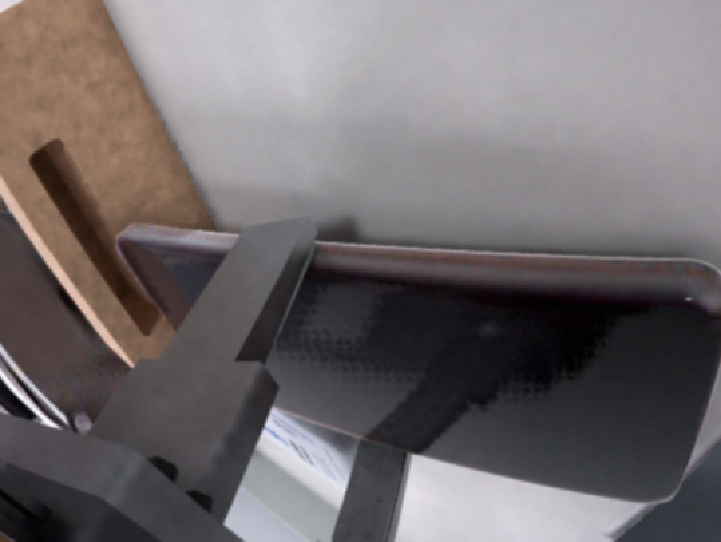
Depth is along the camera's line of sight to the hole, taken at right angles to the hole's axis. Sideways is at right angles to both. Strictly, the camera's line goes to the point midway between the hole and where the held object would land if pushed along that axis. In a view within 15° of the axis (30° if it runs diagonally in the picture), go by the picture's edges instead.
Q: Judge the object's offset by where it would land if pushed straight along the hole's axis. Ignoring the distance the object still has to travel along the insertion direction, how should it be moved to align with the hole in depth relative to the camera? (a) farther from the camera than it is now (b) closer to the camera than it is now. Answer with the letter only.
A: b
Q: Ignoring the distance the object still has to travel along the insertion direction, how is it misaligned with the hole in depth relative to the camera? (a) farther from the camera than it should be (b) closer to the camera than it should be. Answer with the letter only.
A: a
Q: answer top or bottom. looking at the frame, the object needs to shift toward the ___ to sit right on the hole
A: top
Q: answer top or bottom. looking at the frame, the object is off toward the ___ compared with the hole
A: bottom
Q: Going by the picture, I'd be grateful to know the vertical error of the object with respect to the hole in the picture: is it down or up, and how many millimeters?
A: Down, 5.4 mm
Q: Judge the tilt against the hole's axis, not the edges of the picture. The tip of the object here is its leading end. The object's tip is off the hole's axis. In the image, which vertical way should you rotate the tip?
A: Up
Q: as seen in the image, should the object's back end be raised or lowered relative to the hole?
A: it should be lowered.
